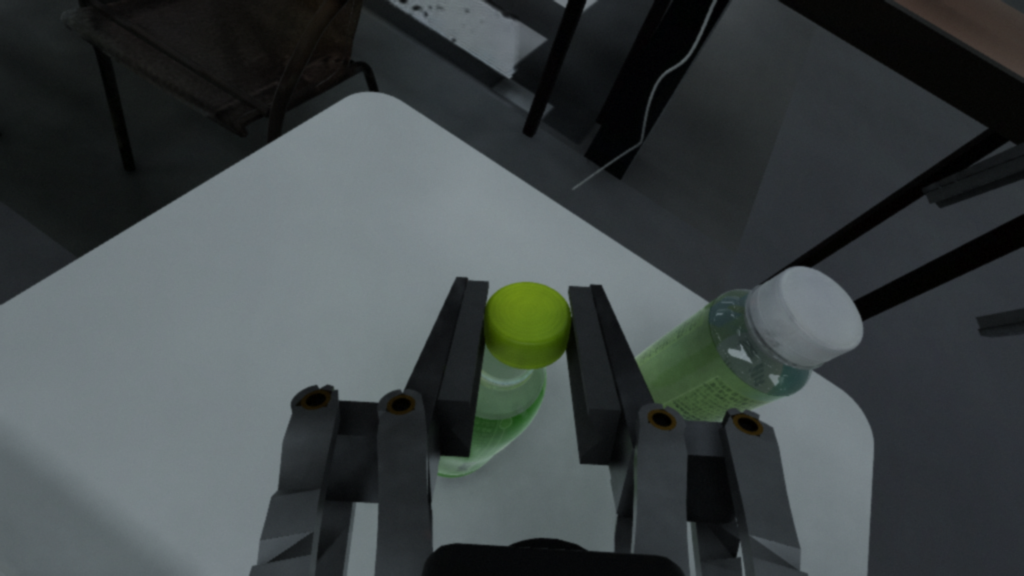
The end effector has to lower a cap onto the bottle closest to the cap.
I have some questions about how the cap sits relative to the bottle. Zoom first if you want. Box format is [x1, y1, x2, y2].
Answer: [430, 280, 600, 450]
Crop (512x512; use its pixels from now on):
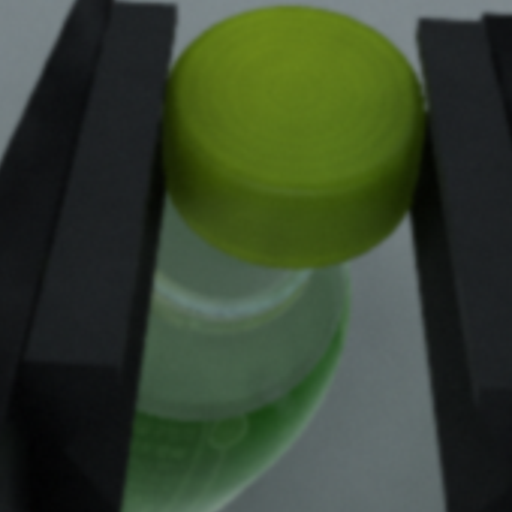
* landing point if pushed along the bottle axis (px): (257, 209)
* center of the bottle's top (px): (242, 174)
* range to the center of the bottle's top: 17.5 cm
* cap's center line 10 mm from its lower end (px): (294, 108)
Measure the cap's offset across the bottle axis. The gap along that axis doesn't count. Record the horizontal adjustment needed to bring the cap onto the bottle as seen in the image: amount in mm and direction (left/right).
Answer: 2.1 mm left
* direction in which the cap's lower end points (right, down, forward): [-0.03, 0.71, 0.70]
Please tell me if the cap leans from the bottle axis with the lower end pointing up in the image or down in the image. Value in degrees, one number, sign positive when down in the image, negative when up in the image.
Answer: 14
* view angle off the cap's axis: 39 deg
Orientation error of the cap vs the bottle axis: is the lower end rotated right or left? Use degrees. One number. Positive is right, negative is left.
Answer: 13
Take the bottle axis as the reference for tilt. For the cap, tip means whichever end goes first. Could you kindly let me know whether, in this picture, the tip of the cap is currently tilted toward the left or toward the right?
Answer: The tip is tilted toward the right.
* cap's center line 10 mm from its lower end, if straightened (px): (315, 127)
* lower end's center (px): (290, 163)
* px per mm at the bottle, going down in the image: 7.1
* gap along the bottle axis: 1.43 cm
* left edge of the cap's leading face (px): (162, 168)
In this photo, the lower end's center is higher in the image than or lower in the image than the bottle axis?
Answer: lower
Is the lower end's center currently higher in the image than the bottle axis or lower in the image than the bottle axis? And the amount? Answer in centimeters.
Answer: 0.46 cm lower
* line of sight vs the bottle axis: 28 deg
